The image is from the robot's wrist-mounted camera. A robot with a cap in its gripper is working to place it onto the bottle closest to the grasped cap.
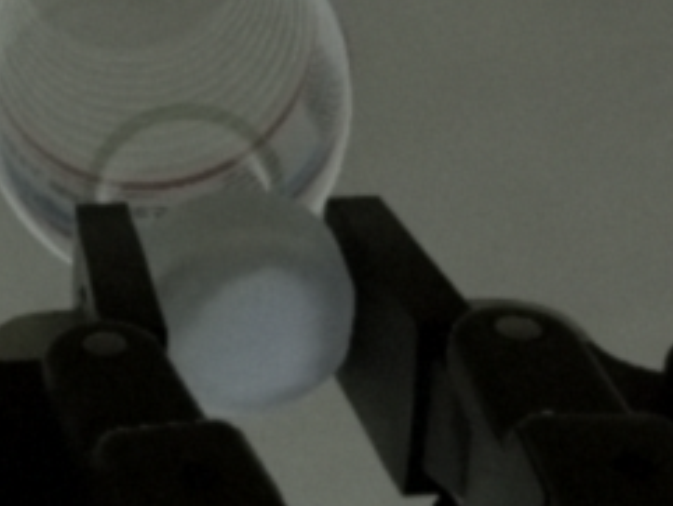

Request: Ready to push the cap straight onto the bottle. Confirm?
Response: No. Tilt the cap's back end 8° nearer to the camera, pivoting on its leading end. Move the cap 3.3 mm to the left and 6.5 mm nearer to the camera. Then guide it straight on.
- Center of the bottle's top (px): (190, 231)
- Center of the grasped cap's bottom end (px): (229, 280)
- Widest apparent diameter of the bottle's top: 175 px
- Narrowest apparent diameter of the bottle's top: 155 px
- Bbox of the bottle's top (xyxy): [104, 152, 278, 308]
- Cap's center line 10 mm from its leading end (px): (244, 327)
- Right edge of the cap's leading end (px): (339, 253)
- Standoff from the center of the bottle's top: 3.3 mm
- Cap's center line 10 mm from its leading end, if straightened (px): (240, 318)
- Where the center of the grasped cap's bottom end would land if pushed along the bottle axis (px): (226, 269)
